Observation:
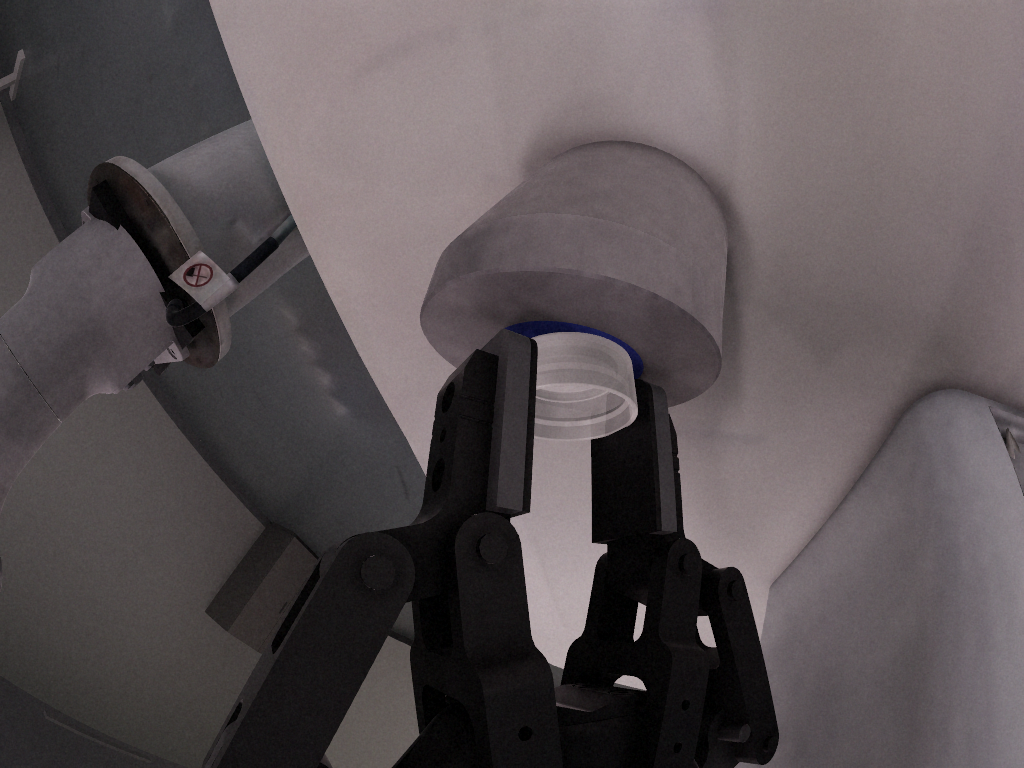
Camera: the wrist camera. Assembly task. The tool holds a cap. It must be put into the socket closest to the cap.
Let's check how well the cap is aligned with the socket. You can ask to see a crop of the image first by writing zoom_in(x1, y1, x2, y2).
zoom_in(470, 250, 700, 480)
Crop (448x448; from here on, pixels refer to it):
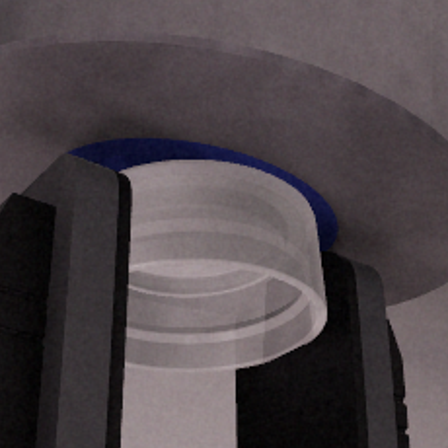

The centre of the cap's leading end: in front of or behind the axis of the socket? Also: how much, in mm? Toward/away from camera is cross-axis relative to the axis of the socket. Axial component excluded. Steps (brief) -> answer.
Leading end at (188, 227), socket at (189, 214)
Gap along the axis ≈ 5.1 mm
Pushed straight in, it lands at (195, 191)
Its miss has a component of 23.9 px toward the viewer
Scale that way ≈ 3.28 px/mm
Offset = 23.9 / 3.28 = 7.3 mm
Final answer: 7.3 mm in front

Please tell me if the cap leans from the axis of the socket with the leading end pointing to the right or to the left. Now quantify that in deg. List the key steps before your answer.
Leading end at (188, 227)
10 mm back along its center line: (189, 300)
If it were straight, that would be at (174, 302)
The difference has a component of 14.3 px to the right
At about 8.38 px/mm, that's 14.3 / 8.38 = 1.7 mm
Its rear end leans asin(1.7 / 10) = 10° that way, so its leading end points to the left
Final answer: 10 degrees left
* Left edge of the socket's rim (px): (69, 192)
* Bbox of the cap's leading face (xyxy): [62, 155, 314, 283]
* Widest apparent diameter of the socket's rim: 244 px
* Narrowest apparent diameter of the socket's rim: 102 px
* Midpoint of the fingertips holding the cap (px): (190, 289)
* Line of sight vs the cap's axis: 60 degrees
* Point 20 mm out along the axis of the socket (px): (162, 357)
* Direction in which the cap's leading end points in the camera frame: [0.04, -0.89, 0.46]
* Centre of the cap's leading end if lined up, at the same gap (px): (182, 248)
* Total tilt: 12 degrees
